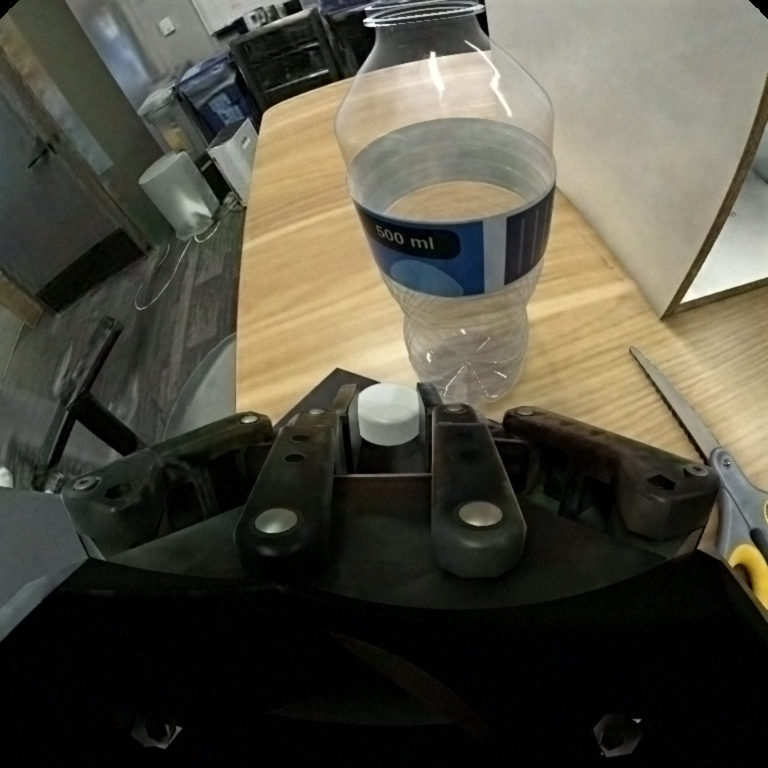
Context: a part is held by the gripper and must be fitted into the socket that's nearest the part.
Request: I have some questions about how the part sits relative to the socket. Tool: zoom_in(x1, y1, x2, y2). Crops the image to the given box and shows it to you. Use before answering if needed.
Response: zoom_in(320, 370, 460, 510)
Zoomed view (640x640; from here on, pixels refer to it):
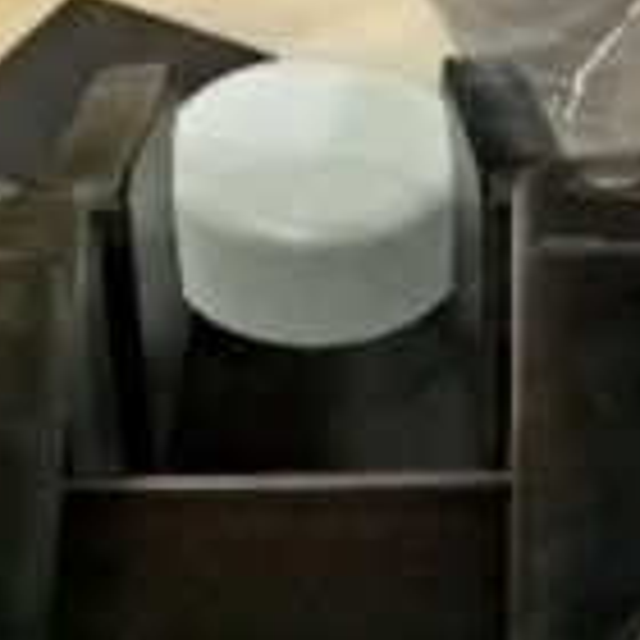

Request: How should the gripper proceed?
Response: Swing the part's tail end 9.6 deg right, pivoting on its leading end. Shift the part 2.2 mm right and 8.3 mm farther from the camera. Then guide it straight in.

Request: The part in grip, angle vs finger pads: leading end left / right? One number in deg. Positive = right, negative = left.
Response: 0.5

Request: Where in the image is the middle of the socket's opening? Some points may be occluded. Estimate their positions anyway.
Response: [330, 309]

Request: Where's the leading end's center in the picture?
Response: [317, 243]

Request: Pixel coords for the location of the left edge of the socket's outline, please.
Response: [192, 284]

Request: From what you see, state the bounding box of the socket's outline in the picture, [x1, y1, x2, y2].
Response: [190, 220, 468, 410]

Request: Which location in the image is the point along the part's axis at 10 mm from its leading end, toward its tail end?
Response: [313, 147]

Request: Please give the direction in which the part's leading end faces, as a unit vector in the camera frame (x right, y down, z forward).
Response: [0.04, 0.83, 0.55]

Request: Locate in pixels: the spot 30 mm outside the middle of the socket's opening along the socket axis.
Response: [380, 42]

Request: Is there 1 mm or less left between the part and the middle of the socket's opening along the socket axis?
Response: no

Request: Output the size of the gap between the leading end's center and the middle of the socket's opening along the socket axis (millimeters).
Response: 14.5

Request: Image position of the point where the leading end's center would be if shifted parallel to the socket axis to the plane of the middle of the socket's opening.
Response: [295, 365]

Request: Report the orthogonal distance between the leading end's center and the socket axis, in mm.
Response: 8.6
